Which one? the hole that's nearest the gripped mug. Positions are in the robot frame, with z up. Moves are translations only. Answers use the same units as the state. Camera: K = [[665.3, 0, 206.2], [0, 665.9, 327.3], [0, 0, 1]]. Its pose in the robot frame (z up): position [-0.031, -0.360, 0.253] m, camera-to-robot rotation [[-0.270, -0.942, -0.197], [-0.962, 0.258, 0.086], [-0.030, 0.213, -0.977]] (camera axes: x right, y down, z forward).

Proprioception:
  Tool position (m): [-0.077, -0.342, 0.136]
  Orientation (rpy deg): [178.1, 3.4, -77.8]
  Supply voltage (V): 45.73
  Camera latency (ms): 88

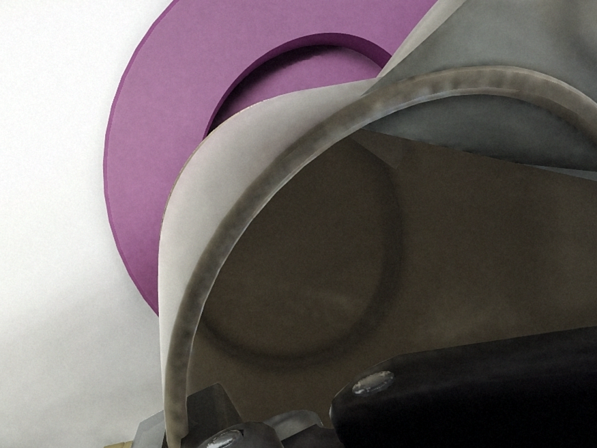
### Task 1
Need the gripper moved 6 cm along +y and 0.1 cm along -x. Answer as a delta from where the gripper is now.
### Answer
[-0.001, 0.060, 0.000]

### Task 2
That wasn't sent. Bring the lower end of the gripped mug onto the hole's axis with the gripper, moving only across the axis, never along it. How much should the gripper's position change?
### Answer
[0.016, -0.017, 0.000]
